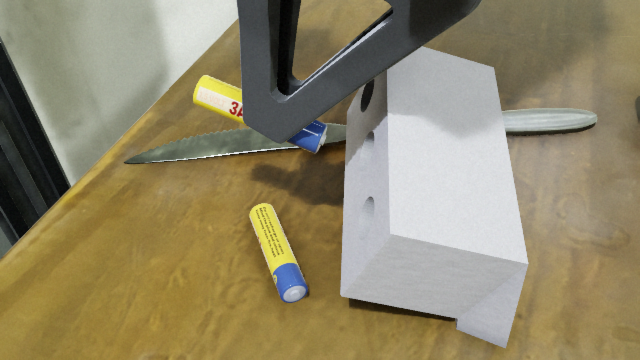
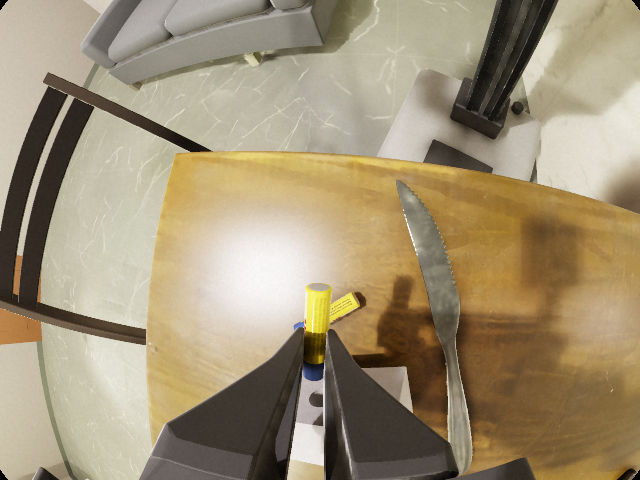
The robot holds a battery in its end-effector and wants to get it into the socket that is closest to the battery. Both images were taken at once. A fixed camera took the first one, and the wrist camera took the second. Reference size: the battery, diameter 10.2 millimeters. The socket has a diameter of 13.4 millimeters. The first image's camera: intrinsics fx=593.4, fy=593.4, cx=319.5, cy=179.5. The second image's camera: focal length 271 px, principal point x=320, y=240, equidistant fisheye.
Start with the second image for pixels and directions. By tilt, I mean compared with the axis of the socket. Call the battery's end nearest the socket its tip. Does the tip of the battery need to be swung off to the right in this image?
Yes.
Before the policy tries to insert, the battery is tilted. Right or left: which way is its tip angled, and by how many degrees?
Left, 19 degrees
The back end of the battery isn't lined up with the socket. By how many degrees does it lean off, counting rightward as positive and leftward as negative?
+19°
